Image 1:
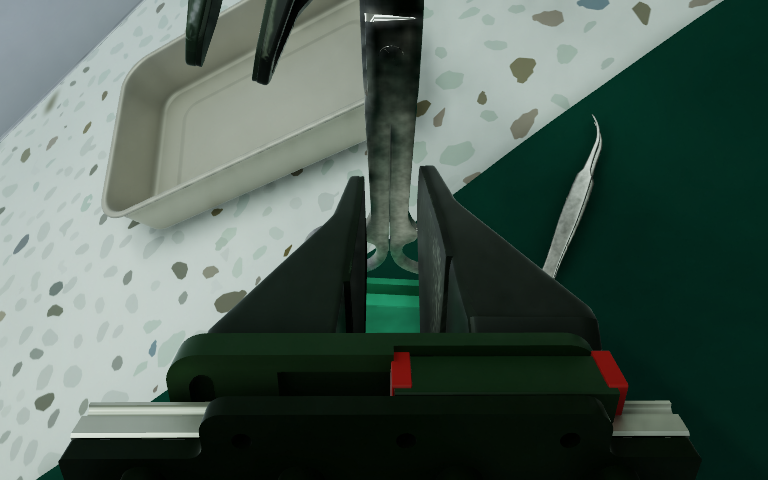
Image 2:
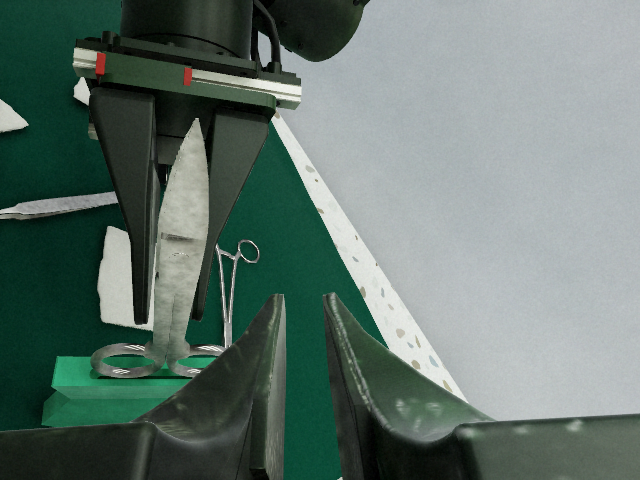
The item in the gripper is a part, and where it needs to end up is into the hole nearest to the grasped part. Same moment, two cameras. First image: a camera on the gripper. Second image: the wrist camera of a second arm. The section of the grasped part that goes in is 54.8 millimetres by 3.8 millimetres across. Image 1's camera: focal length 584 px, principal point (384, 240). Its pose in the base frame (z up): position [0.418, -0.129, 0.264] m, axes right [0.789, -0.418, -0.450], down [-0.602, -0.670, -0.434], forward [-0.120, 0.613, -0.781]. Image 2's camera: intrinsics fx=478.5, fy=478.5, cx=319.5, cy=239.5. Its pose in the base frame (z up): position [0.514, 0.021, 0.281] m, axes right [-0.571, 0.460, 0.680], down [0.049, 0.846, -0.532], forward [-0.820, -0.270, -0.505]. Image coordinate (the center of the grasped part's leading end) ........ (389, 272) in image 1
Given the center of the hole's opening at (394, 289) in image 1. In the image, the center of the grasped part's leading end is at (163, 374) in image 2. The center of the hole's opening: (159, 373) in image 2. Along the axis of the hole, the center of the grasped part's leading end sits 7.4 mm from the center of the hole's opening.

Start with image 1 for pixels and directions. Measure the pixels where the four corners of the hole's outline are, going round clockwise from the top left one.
(315, 280), (473, 288), (474, 298), (313, 290)

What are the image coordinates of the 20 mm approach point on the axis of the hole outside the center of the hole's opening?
(398, 250)

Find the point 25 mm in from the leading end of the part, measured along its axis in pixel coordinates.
(389, 230)

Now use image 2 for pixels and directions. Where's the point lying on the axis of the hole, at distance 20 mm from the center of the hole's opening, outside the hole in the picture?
(157, 365)

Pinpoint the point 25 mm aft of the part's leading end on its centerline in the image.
(166, 350)

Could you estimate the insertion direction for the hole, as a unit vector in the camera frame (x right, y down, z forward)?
[-0.26, 0.42, 0.87]

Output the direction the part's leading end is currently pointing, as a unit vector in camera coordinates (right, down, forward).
[-0.30, 0.58, 0.76]

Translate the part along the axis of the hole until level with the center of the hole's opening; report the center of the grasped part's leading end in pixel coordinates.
(164, 377)

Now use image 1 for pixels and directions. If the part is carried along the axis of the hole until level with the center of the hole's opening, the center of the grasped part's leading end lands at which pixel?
(388, 286)

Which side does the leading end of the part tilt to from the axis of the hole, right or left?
Right

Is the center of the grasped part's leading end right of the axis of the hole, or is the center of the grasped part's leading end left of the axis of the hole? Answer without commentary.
Left

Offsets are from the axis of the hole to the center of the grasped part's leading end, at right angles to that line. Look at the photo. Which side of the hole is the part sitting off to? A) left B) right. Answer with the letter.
A

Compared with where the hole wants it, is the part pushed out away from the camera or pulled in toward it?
Pushed out

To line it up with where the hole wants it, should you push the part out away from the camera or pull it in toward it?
Pull in

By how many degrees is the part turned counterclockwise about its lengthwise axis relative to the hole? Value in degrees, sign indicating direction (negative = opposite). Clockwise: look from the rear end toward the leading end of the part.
1

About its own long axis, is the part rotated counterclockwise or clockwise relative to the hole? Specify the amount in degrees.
1° counterclockwise

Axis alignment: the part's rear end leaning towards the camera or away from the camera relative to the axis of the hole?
Towards

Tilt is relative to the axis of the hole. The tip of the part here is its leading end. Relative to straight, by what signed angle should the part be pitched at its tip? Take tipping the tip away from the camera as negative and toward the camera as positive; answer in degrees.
+11°
